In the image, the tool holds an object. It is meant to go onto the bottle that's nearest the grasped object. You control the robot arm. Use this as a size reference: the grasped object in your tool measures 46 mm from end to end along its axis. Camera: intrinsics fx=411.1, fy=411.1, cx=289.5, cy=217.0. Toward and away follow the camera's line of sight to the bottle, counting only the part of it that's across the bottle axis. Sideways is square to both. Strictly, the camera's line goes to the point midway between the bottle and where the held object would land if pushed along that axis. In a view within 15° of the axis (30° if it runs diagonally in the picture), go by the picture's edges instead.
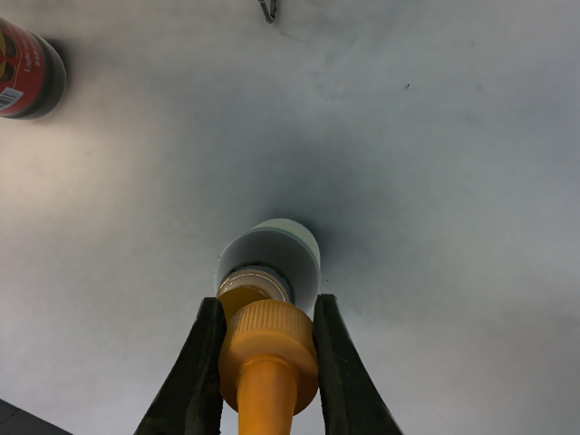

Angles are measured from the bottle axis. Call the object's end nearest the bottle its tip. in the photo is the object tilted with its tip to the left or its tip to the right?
left

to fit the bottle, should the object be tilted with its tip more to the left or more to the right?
right

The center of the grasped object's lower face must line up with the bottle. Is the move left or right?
Left

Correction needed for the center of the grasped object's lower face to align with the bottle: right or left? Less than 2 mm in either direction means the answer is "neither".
Left

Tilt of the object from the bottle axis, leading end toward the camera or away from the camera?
Toward

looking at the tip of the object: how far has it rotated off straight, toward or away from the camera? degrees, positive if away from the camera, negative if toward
-8°
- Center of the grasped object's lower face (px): (271,341)
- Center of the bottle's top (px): (243,321)
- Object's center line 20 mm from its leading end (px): (268,380)
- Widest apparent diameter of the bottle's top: 70 px
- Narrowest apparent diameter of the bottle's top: 67 px
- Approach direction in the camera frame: [0.07, -0.07, 1.00]
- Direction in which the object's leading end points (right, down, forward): [0.00, -0.25, 0.97]
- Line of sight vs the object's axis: 32 deg
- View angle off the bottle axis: 21 deg
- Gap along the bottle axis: 14.4 mm
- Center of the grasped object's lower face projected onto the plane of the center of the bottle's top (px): (275,327)
